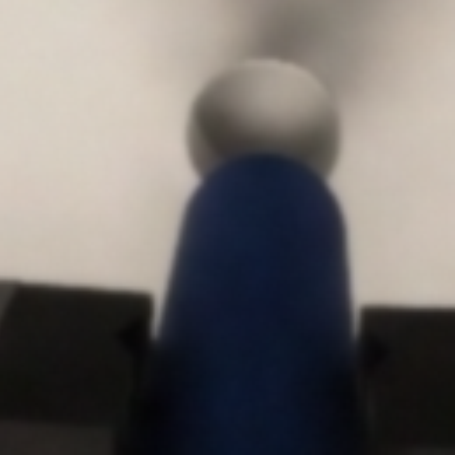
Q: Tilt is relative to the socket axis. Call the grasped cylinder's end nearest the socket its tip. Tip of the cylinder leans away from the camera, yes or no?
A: Yes
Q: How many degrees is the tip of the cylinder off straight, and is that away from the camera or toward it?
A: 7°, away from the camera
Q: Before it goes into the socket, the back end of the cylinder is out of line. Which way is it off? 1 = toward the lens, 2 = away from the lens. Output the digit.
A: 1
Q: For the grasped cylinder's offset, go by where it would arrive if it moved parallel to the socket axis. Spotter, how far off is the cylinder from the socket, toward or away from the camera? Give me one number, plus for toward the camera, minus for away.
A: -2.1 mm
